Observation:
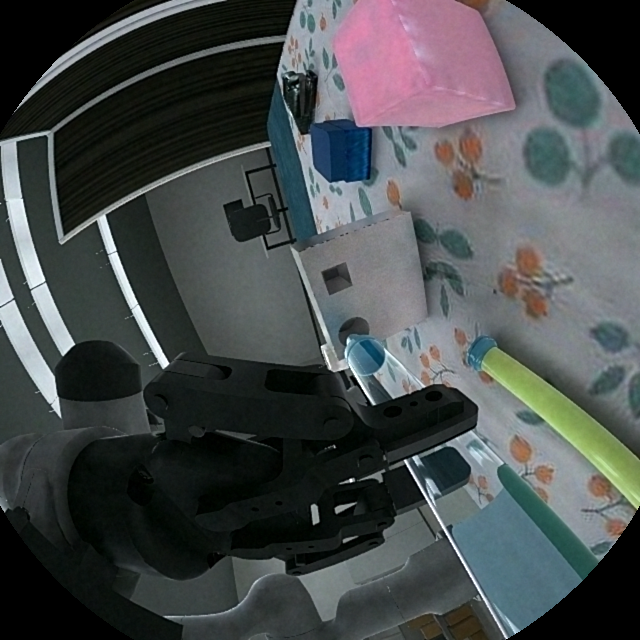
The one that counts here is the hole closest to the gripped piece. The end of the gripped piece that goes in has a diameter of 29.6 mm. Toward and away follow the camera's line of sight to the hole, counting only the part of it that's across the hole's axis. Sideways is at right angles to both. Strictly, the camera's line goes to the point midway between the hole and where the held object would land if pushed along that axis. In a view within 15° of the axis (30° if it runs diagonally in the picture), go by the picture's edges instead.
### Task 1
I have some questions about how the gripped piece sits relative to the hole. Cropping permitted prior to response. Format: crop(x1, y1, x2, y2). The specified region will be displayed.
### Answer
crop(300, 310, 430, 440)
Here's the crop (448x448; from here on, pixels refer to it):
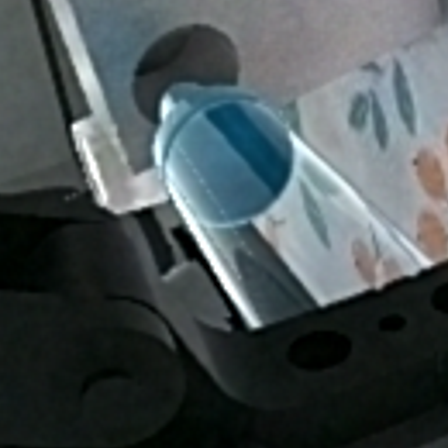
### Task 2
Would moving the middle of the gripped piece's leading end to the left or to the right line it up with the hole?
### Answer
right
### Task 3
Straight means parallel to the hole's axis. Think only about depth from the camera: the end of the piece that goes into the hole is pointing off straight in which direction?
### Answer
Away from the camera
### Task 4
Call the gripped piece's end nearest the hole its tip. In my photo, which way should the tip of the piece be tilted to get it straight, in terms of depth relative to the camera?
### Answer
Toward the camera
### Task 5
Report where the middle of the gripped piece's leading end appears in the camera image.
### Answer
[182, 104]
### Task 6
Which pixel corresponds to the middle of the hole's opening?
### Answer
[187, 78]
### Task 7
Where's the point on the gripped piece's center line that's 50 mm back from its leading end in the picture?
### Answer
[237, 171]
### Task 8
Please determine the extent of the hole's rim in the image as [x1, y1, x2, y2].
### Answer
[132, 24, 239, 129]
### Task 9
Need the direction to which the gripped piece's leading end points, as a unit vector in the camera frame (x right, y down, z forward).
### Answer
[-0.12, -0.22, 0.97]
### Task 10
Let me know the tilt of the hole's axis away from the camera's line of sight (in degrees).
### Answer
36°
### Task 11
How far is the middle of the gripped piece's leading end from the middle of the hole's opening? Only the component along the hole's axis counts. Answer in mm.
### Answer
1.8 mm
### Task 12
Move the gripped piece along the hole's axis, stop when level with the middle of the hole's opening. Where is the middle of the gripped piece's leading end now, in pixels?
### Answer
[179, 101]
